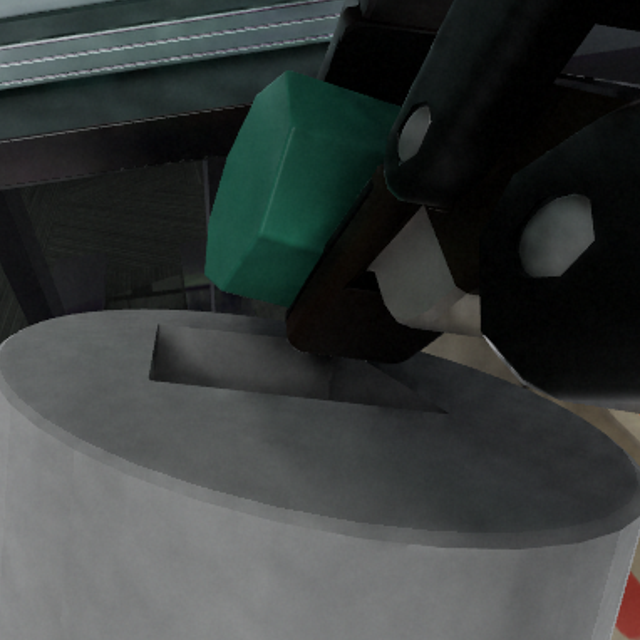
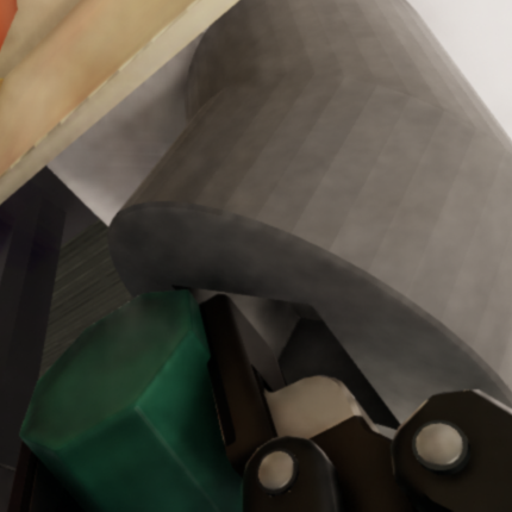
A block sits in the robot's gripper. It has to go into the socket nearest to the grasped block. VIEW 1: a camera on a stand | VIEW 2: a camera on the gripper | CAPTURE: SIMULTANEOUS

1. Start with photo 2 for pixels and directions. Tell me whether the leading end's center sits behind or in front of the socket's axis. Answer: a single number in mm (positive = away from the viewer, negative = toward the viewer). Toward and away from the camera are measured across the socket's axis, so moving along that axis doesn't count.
-1
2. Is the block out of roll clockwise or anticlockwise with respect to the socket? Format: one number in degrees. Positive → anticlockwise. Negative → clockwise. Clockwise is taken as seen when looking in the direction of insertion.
7
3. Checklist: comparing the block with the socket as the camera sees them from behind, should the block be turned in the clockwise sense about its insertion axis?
Yes
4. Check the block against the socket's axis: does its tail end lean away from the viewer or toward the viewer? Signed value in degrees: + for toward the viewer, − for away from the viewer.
9
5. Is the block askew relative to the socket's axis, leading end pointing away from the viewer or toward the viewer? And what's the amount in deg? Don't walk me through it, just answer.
9° away
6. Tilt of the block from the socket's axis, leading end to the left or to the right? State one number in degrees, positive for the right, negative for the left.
4
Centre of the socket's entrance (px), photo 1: [266, 357]
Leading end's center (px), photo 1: [306, 307]
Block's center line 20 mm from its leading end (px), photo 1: [340, 207]
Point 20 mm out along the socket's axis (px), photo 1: [281, 247]
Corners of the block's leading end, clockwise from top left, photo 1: [202, 275], [370, 318], [427, 345], [220, 293]
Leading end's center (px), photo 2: [217, 360]
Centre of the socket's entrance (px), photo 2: [282, 354]
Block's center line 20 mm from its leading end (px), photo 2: [160, 440]
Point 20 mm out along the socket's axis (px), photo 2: [237, 440]
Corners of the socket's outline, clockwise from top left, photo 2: [169, 283], [311, 304], [409, 434], [262, 387]
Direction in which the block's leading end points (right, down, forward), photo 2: [0.59, -0.56, 0.57]
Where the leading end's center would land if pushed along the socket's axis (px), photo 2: [237, 325]
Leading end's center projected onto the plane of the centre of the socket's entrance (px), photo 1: [299, 351]
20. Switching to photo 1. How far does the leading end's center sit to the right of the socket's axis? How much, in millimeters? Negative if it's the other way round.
6
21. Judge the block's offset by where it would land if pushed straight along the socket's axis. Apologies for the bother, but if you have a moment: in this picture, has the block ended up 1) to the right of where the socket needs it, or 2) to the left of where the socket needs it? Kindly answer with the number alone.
1
